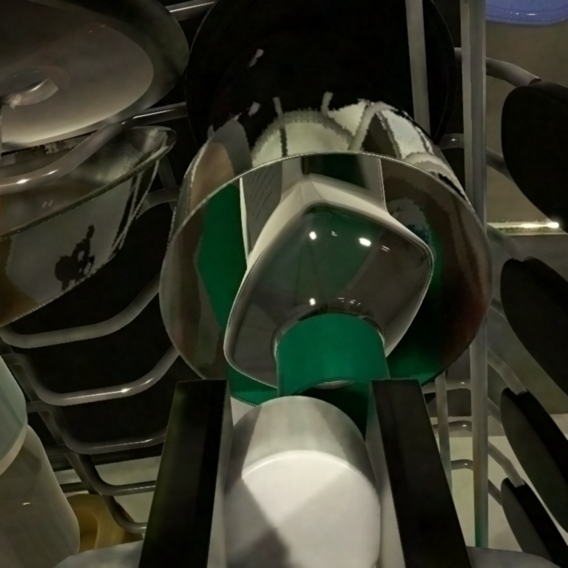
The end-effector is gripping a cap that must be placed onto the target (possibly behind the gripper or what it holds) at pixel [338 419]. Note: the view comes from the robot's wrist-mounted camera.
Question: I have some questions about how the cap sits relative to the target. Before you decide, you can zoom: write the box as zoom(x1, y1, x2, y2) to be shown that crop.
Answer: zoom(120, 248, 440, 568)
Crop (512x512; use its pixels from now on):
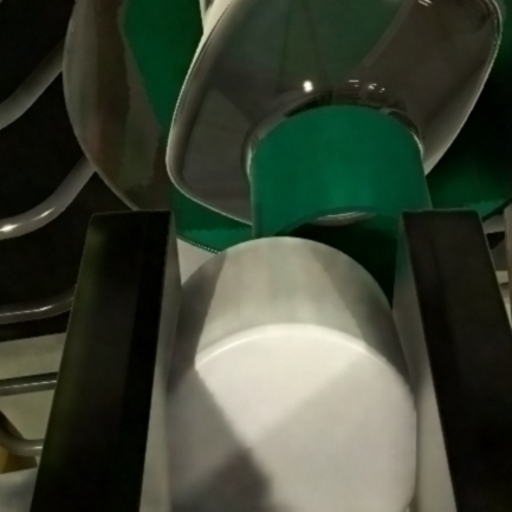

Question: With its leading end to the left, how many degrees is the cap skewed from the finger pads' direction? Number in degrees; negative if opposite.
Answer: 1

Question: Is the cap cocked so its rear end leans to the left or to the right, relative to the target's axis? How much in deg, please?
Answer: 2° right

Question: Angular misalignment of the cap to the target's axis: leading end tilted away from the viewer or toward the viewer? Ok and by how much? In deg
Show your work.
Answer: If it were straight, the cap would be seen about 53° from end-on
It's seen about 29° from end-on
Its rear end leans 53 - 29 = 24° toward the viewer, so its leading end points away from the viewer
So: 24° away
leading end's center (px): [279, 345]
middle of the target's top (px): [349, 274]
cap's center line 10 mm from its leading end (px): [284, 401]
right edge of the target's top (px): [445, 266]
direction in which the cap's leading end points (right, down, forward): [-0.03, -0.23, 0.97]
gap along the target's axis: 8.7 mm
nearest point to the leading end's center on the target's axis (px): [357, 342]
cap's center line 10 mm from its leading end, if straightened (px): [283, 436]
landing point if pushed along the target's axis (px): [276, 277]
